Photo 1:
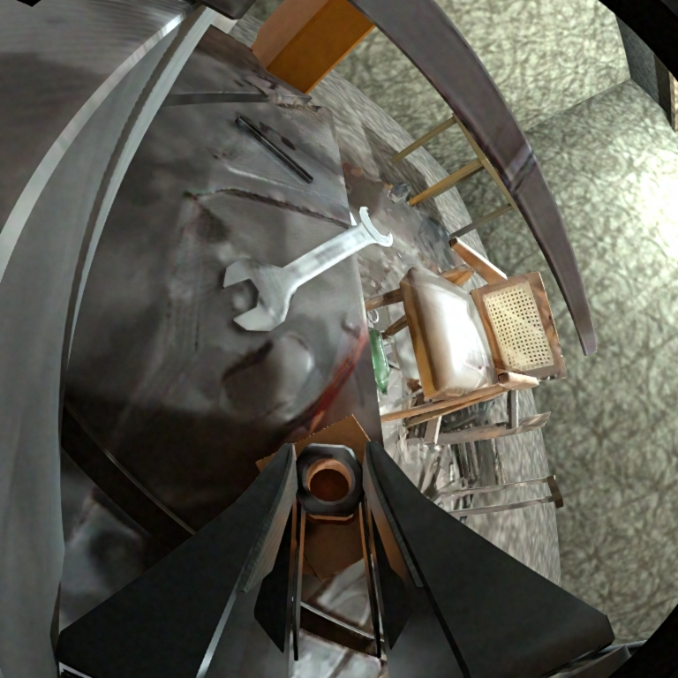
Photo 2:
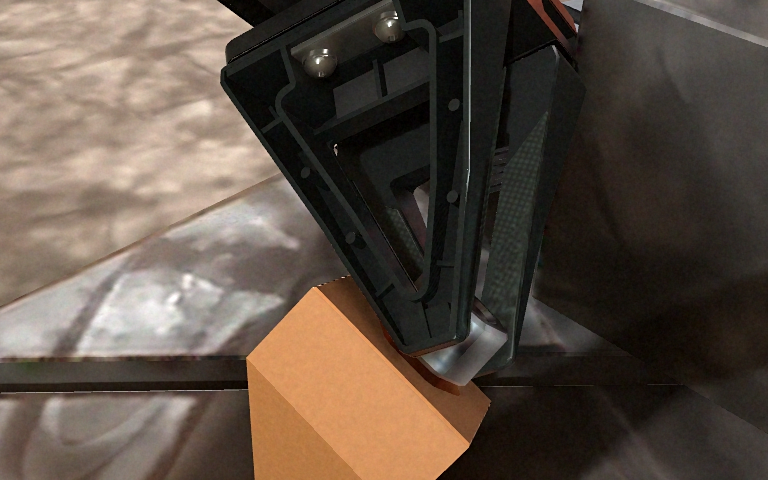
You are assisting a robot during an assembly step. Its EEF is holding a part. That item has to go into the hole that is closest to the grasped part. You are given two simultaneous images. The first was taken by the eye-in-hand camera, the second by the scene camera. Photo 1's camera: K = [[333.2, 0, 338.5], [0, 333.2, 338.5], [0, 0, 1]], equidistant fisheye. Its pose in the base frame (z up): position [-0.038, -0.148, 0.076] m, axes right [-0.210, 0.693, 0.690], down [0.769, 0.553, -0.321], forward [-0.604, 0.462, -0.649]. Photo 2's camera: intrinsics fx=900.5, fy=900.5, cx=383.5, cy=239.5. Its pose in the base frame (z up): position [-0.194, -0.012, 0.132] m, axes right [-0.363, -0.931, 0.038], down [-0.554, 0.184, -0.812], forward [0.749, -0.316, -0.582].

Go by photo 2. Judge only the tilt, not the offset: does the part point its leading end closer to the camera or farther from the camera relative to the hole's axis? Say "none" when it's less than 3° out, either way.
none
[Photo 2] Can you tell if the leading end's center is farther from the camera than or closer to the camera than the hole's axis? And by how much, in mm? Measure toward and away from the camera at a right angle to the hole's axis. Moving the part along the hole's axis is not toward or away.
0.1 mm closer
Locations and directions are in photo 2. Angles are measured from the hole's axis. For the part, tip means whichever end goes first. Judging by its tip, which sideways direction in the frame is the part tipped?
Right
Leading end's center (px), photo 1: (329, 488)
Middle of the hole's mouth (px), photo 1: (329, 490)
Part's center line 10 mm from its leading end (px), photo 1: (328, 482)
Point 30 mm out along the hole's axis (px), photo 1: (328, 464)
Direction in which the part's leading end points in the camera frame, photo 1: [-0.01, 0.58, 0.82]
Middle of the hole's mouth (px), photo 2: (418, 354)
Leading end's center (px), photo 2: (423, 351)
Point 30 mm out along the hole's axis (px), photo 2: (513, 259)
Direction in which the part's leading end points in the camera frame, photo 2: [-0.65, 0.74, 0.17]
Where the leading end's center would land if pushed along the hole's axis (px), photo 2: (419, 355)
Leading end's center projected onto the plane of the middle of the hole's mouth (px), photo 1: (329, 488)
